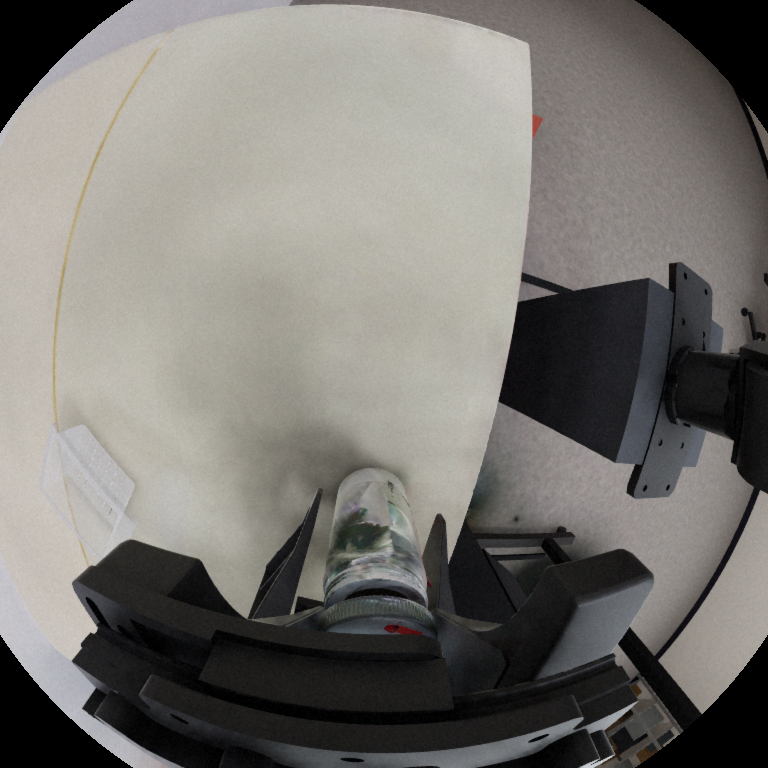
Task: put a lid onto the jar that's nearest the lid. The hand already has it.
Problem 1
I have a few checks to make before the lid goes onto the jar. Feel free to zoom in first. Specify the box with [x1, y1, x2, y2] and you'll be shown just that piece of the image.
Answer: [310, 510, 510, 710]
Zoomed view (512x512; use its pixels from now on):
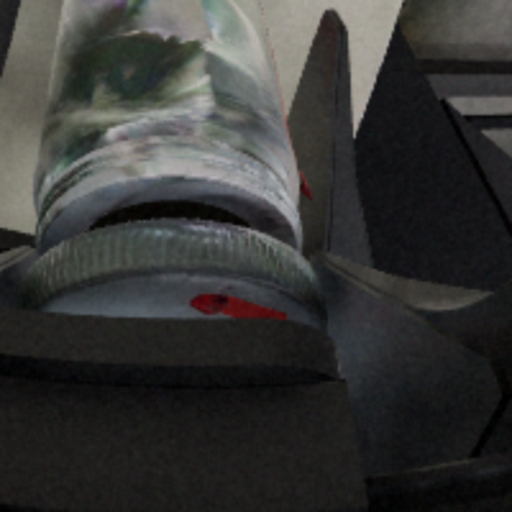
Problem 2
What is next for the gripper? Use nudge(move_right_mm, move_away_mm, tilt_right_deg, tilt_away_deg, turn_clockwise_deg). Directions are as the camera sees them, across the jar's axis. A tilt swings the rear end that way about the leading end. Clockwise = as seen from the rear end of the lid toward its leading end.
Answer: nudge(0.2, -9.5, 0, -2, 0)
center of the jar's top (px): (169, 262)
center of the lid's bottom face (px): (170, 307)
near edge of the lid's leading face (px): (165, 215)
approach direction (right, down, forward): [-0.05, -0.14, 0.99]
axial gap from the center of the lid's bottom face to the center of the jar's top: 3 mm
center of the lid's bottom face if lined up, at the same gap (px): (169, 275)
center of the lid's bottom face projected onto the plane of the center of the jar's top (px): (169, 294)
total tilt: 1.8°
